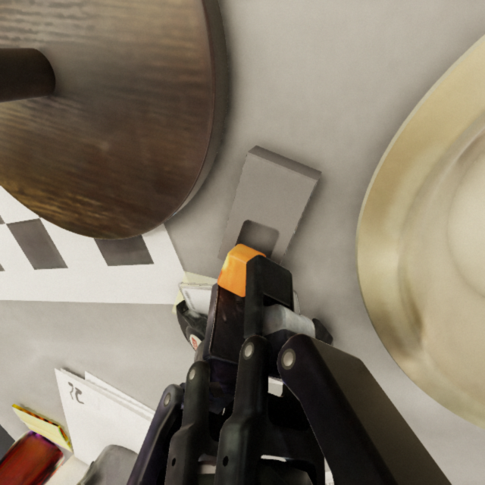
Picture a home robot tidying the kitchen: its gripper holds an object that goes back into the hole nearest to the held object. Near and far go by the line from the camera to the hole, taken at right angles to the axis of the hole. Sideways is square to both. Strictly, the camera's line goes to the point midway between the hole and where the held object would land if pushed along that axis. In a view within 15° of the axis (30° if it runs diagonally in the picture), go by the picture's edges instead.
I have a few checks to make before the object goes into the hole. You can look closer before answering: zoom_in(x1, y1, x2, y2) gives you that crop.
zoom_in(150, 170, 300, 320)
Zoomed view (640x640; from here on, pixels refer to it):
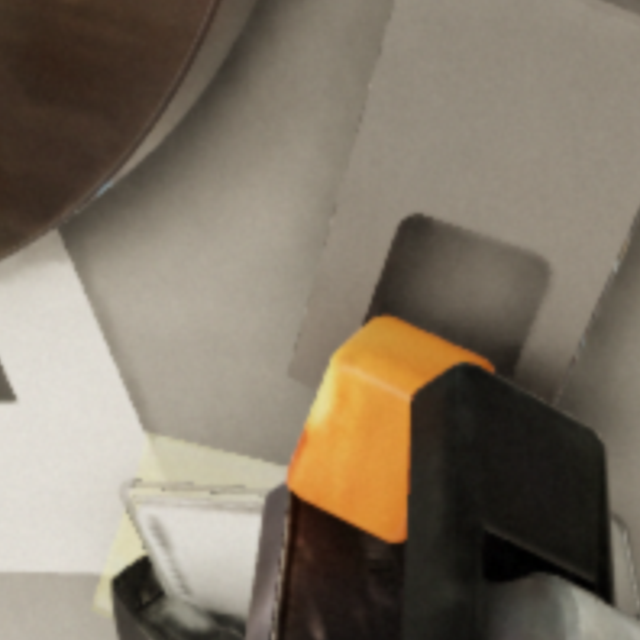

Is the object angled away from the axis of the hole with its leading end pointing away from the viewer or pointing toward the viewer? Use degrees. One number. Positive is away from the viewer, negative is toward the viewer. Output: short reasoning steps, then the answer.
Leading end at (412, 403)
10 mm back along its center line: (372, 441)
If it were straight, that would be at (380, 453)
The difference has a component of 4.9 px toward the viewer
At about 6.88 px/mm, that's 4.9 / 6.88 = 0.7 mm
Its tail end leans asin(0.7 / 10) = 4° that way, so its leading end points away from the viewer
Final answer: 4

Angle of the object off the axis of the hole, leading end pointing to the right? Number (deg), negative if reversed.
9

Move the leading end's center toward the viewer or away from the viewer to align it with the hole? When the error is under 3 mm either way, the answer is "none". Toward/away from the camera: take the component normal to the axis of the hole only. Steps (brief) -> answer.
Leading end at (412, 403), hole at (447, 316)
Gap along the axis ≈ 2.5 mm
Pushed straight in, it lands at (420, 392)
Its miss has a component of 78.1 px away from the viewer
Scale that way ≈ 7.0 px/mm
Offset = 78.1 / 7.0 = 11.2 mm
Final answer: Toward
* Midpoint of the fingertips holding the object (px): (433, 465)
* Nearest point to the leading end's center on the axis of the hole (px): (440, 328)
